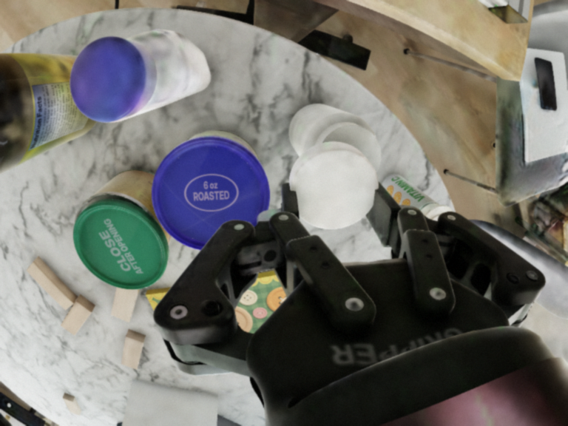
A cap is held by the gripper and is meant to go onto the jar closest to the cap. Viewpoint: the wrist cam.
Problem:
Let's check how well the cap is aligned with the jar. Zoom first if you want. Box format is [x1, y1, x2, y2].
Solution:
[210, 80, 400, 270]
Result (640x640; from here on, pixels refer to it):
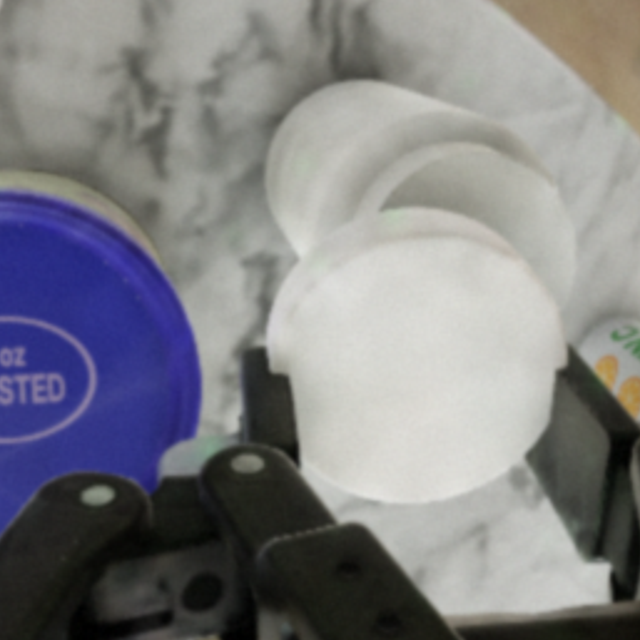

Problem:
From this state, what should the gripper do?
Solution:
Swing the cap's back end 4 deg to the right and 4 deg toward the top of the picture, pivoting on its leading end. Move the cap 15.0 mm to the right and 9.9 mm toward the top of the picture. Then guide it straight on.

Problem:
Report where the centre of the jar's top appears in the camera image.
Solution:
(473, 264)

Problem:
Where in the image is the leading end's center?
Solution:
(408, 342)

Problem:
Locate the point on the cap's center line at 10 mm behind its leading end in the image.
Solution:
(419, 367)

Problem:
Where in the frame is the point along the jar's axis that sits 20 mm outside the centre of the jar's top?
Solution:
(512, 297)

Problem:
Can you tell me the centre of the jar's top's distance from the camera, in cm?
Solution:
17.9 cm

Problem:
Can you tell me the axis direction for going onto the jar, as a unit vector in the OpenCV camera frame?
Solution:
[-0.11, -0.43, 0.90]

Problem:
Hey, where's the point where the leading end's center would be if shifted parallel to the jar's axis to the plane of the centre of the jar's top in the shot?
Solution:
(389, 318)

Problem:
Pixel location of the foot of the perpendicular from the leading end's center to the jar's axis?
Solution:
(497, 284)
